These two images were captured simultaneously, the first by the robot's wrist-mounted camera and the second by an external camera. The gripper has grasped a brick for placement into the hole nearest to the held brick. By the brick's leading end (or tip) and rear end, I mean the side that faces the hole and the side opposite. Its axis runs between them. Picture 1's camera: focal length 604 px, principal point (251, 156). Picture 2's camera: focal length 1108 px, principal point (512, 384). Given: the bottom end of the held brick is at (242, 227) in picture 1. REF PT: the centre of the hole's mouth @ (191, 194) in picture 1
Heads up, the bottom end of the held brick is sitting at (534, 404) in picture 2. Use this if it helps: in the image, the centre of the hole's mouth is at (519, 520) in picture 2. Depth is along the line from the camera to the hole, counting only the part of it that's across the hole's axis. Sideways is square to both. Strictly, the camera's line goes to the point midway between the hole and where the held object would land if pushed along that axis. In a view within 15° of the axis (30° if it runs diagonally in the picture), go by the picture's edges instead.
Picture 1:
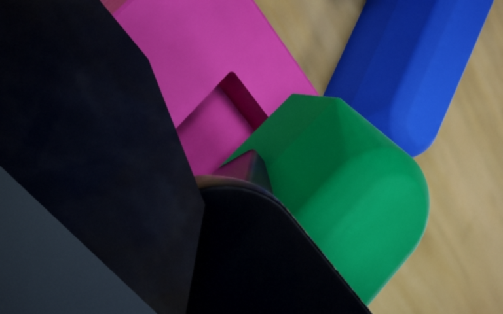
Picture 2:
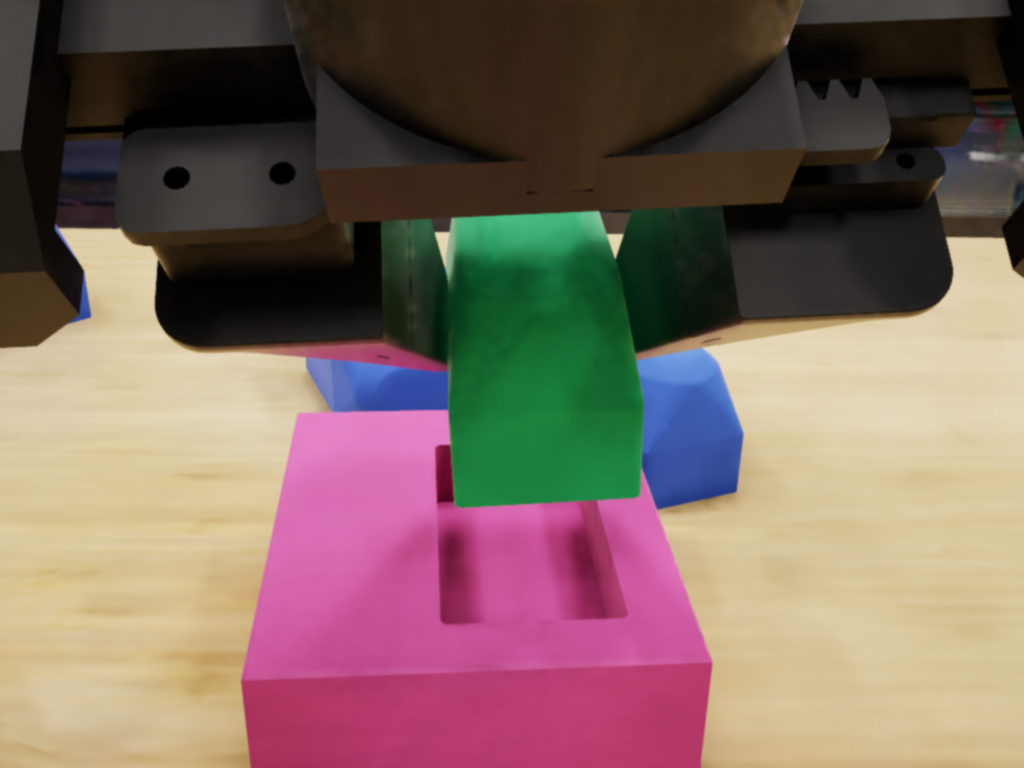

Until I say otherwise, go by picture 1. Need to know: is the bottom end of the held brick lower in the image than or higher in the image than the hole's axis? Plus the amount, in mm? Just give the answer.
lower, 3.2 mm

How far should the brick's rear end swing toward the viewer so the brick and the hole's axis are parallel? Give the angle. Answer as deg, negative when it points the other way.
-4

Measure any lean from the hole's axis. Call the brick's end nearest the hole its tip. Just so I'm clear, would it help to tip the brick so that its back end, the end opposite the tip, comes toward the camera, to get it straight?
No

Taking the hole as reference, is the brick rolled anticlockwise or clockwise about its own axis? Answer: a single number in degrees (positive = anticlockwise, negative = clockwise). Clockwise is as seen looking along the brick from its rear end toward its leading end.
-1

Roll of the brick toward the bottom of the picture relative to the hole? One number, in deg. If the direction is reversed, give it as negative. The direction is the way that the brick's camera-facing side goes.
-1
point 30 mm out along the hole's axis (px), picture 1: (248, 215)
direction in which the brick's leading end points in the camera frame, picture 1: [-0.46, -0.15, 0.88]
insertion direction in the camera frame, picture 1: [-0.54, -0.12, 0.83]
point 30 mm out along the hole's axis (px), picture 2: (522, 390)
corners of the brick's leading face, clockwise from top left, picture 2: (450, 332), (595, 324), (641, 498), (454, 509)
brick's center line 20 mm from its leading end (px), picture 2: (532, 312)
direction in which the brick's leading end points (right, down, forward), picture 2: [0.03, 0.86, 0.51]
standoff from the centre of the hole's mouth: 28.1 mm
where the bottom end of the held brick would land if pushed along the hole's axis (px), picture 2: (530, 527)
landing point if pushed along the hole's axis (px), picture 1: (189, 205)

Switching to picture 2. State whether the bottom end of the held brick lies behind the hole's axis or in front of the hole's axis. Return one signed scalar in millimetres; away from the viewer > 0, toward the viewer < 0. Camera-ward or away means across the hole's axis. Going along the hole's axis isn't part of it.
-2.5

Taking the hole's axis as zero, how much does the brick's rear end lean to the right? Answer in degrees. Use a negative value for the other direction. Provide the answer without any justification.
-2

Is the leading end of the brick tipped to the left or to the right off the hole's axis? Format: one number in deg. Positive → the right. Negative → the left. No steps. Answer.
2
